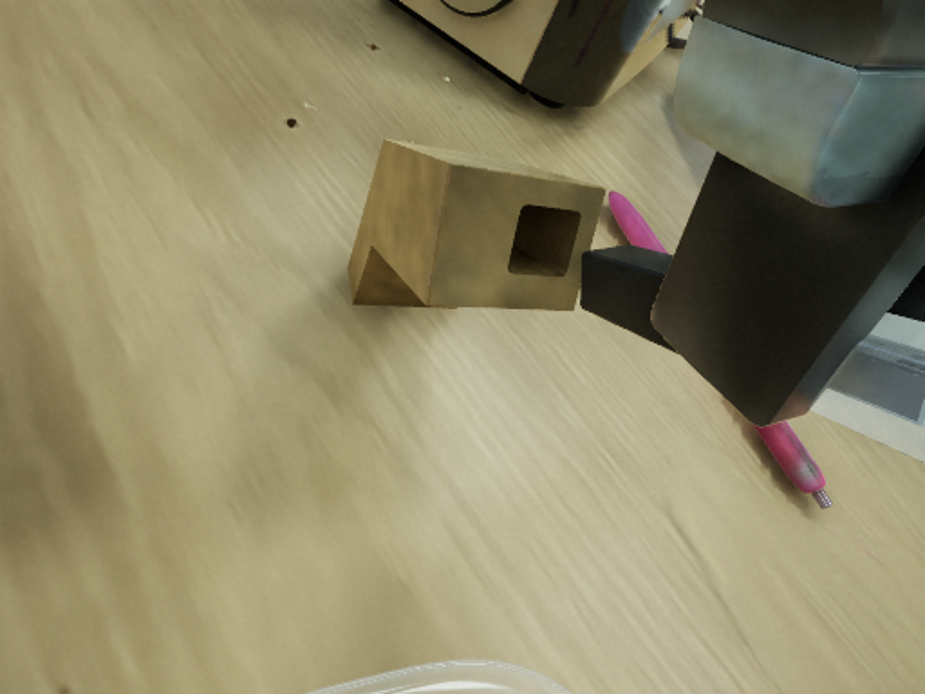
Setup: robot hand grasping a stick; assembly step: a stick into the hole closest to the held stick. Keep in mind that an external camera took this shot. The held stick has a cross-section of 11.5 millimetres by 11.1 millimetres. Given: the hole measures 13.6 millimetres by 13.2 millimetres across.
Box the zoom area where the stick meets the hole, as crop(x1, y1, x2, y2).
crop(430, 130, 680, 380)
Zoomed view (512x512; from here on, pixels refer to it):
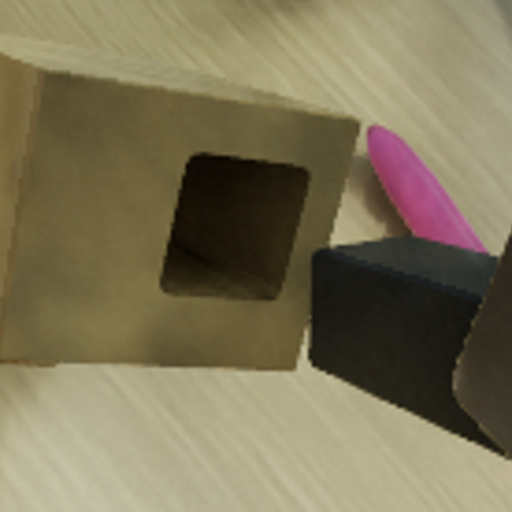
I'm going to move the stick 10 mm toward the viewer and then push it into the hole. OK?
Not yet. Tilt the stick's rear end 5° toward the bottom of the picture and 2° away from the viewer, pivoting on its leading end. Twist it 12° clockwise, as seen from its rear end. Then make that move, and push it straight in.
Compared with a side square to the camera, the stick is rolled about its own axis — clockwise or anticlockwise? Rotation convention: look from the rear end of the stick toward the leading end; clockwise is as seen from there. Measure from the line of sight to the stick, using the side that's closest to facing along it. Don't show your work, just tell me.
Anticlockwise
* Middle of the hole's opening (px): [235, 230]
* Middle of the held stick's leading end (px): [357, 299]
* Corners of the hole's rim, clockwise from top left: [187, 150], [313, 167], [278, 302], [156, 294]
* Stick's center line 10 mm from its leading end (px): [429, 324]
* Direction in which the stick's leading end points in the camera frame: [-0.37, -0.33, 0.87]
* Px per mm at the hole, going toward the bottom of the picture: 11.1
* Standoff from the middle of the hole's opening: 8 mm
